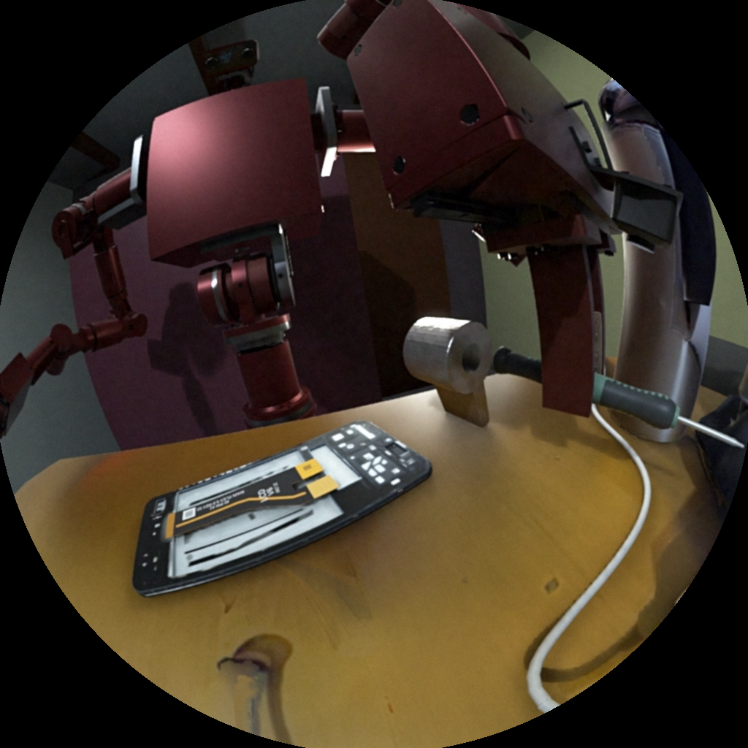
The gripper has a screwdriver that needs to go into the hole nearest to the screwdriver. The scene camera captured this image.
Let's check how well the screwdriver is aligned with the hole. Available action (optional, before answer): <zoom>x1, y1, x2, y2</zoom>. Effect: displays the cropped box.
<zoom>450, 300, 560, 410</zoom>
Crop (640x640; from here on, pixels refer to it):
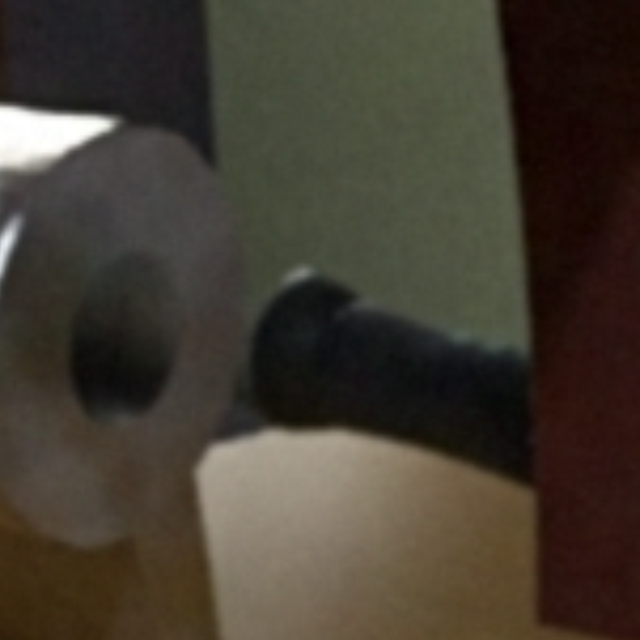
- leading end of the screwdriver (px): [276, 344]
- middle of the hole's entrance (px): [127, 340]
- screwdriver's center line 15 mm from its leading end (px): [412, 383]
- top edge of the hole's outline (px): [144, 252]
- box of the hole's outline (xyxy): [69, 251, 180, 428]
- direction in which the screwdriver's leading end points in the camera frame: [-0.50, -0.26, 0.83]
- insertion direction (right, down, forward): [-0.50, -0.21, 0.84]
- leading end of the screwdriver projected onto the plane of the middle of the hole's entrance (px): [198, 327]
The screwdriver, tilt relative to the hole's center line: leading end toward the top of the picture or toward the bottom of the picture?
up
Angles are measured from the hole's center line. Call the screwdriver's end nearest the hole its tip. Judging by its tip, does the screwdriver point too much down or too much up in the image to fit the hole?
up
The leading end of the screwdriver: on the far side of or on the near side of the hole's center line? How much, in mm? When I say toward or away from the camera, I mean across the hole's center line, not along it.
10.8 mm to the far side
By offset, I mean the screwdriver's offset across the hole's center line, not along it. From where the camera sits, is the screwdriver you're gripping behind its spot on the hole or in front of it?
Behind
